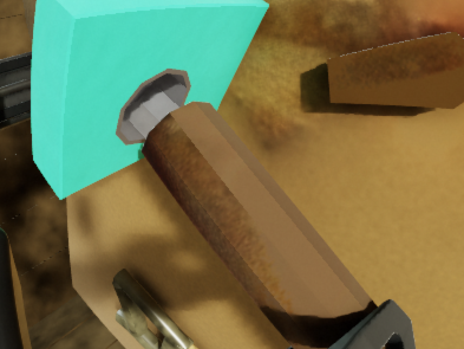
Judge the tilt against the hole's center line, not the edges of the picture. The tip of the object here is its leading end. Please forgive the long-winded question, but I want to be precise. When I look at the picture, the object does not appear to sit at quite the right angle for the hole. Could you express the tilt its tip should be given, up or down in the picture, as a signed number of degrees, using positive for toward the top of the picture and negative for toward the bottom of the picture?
-7.7°

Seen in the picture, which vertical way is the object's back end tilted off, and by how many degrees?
Down, 7.7°

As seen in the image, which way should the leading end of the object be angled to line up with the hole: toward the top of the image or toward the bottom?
bottom

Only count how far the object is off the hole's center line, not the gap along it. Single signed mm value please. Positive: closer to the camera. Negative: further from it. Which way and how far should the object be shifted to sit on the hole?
1.7
